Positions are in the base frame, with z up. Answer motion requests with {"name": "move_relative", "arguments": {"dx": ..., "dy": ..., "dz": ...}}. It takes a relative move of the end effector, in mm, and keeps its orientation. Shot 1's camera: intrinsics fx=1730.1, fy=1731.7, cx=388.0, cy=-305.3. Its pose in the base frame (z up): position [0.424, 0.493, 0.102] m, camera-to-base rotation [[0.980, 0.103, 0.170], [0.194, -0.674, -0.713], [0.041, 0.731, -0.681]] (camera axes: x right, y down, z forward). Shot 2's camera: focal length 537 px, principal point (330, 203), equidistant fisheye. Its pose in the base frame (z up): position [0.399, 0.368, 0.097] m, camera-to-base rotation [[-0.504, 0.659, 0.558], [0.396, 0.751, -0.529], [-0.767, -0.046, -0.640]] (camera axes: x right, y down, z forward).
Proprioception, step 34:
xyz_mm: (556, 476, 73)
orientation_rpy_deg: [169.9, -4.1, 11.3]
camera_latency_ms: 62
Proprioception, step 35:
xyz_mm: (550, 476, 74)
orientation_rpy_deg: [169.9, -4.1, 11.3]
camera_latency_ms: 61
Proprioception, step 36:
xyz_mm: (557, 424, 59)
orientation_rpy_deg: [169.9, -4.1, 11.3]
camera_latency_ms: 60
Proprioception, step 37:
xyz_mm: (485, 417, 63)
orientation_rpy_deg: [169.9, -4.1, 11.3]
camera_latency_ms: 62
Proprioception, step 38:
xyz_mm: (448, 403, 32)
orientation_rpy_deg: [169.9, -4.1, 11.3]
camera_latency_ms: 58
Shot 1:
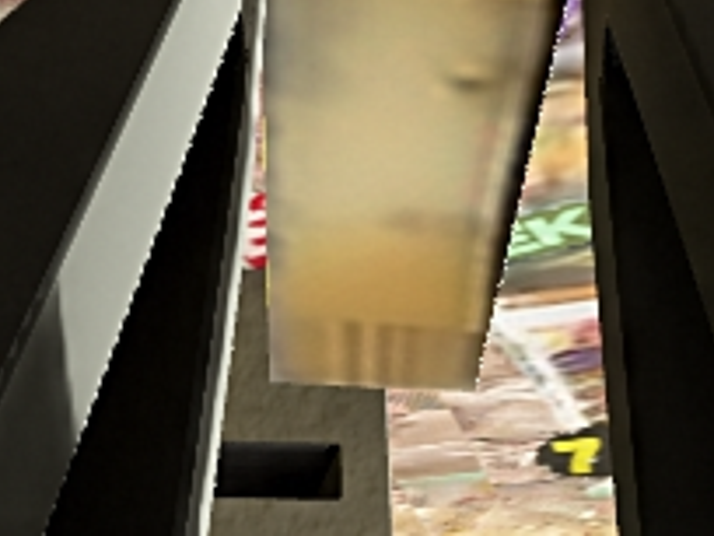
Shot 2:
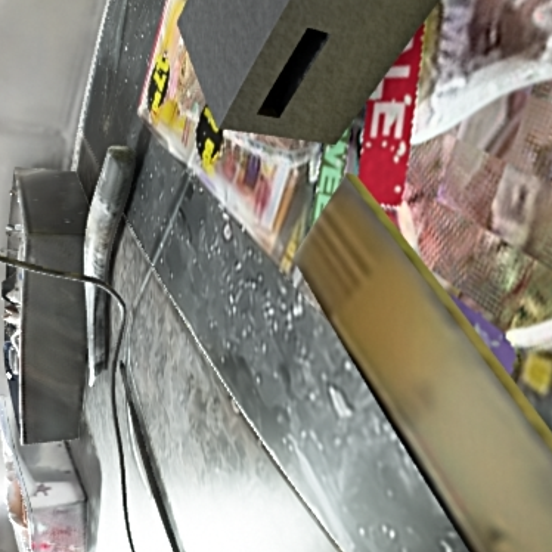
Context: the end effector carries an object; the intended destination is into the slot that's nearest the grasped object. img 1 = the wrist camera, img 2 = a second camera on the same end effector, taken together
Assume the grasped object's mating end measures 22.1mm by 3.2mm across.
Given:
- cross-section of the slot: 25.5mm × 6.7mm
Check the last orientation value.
[169.9, -4.1, 11.3]
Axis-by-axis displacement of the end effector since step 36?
(-109, -21, -27)
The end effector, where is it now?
(448, 403, 32)
